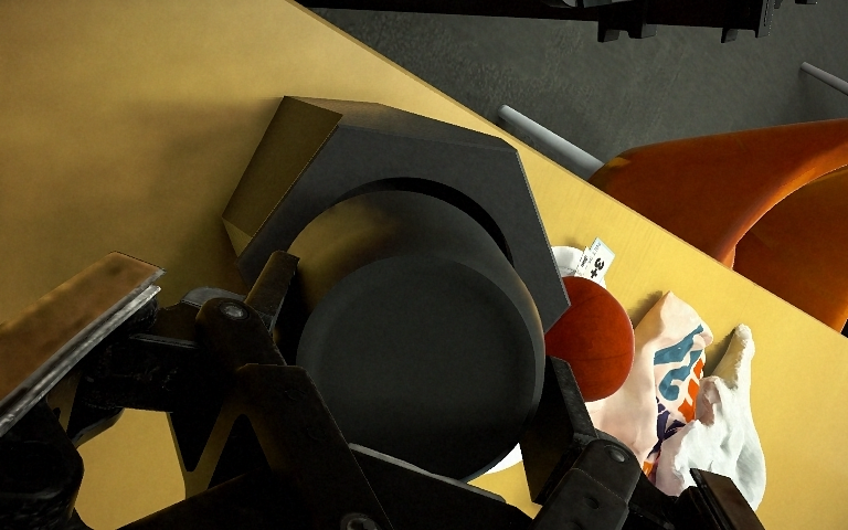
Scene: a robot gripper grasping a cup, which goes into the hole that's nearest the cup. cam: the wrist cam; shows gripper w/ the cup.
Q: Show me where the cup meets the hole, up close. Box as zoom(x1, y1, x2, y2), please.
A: zoom(140, 80, 590, 530)
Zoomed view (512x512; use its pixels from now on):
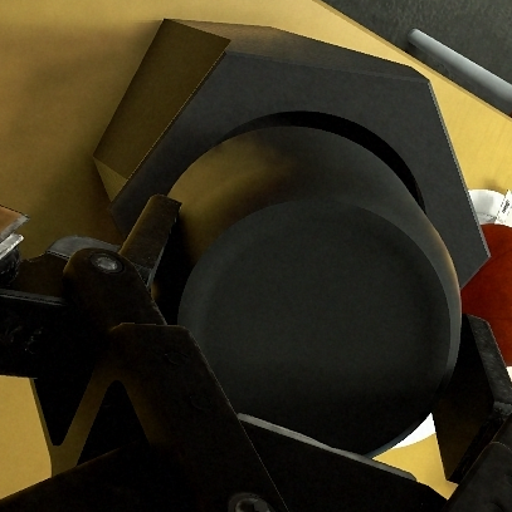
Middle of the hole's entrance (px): (303, 234)
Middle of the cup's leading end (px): (292, 264)
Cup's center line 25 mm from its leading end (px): (298, 283)
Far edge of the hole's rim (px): (310, 347)
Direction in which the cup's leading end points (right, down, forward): [-0.10, -0.12, 0.99]
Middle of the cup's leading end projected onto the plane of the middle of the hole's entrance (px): (291, 232)
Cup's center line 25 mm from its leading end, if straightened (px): (294, 300)
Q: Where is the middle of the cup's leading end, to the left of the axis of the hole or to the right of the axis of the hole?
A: Left
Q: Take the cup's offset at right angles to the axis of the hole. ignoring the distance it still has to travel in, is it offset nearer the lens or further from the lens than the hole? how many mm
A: nearer the lens, 0.7 mm
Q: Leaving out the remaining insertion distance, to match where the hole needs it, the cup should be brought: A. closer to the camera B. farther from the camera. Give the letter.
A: B
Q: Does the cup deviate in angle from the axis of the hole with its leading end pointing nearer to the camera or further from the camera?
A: Further
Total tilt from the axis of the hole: 11°
